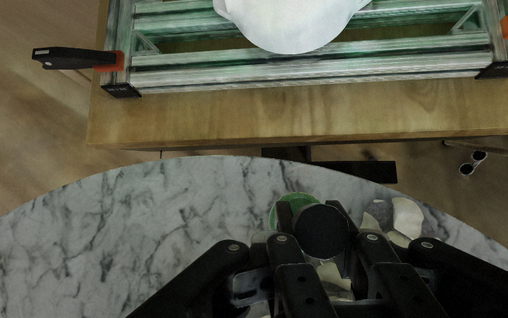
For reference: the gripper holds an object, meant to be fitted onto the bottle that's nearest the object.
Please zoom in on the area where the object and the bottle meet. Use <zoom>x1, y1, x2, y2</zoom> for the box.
<zoom>250, 200, 350, 300</zoom>
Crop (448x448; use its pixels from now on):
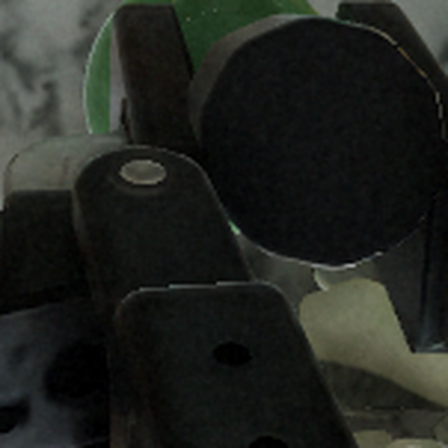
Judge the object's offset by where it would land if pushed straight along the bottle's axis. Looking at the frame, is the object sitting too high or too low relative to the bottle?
Too low
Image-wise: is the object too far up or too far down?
Too far down
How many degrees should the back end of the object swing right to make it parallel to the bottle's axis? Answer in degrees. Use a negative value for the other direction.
-7
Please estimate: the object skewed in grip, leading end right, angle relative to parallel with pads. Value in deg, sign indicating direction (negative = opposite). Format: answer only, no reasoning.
1
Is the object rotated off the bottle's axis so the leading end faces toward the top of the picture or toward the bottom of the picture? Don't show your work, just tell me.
up
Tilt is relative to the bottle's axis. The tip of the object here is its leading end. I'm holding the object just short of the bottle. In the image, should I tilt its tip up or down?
Down
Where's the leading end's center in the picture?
(292, 127)
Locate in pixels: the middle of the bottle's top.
(228, 91)
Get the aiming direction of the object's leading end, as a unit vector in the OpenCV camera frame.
[0.01, 0.11, 0.99]
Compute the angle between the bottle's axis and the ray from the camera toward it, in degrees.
1
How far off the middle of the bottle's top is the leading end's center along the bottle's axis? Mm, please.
Hard to tell from nearly end-on: about 24 to 43 mm. A side view would settle it.
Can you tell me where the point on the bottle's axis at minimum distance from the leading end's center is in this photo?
(235, 87)
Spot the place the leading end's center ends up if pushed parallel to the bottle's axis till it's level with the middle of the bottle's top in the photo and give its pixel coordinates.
(274, 123)
